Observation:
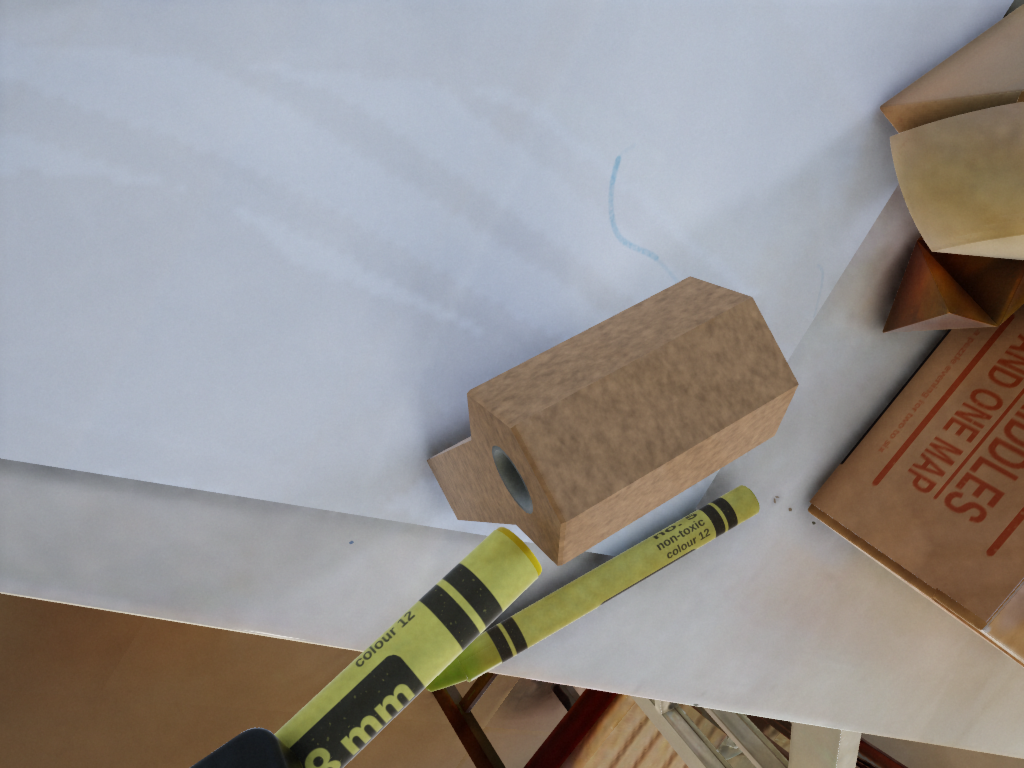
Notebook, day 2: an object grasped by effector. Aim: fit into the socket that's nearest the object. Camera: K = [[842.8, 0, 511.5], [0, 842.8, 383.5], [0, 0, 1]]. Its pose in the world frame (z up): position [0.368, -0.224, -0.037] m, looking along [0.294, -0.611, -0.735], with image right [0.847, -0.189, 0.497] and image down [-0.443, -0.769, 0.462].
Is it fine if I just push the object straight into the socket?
No. Tilt the object's tail end 12.5° up in the image, pivoting on its leading end. Move the object 8.2 mm up in the image and 0.9 mm away from the camera. Then slide it straight in.

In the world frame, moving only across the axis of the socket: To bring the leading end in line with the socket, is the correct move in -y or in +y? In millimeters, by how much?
+y, 4.8 mm

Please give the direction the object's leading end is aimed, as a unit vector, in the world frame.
[0.98, 0.13, -0.17]

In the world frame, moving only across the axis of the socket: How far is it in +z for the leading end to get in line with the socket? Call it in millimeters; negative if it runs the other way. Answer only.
-6.7

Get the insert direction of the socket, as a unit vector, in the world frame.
[1.00, 0.00, 0.00]

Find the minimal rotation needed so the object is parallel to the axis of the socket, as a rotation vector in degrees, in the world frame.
[0, -10, -7]

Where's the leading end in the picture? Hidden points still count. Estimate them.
(521, 548)

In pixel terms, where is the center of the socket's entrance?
(512, 479)

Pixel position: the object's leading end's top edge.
(500, 524)

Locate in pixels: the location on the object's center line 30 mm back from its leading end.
(334, 726)

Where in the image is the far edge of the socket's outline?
(505, 484)

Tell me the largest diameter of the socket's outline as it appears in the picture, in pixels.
67 px

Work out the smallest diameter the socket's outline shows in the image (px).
16 px

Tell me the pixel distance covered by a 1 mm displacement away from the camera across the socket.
1.9

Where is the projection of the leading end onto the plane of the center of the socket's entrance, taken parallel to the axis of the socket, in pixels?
(545, 534)

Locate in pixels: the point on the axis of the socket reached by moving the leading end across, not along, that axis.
(488, 493)

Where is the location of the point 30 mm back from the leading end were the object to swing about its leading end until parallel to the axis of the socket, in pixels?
(302, 678)
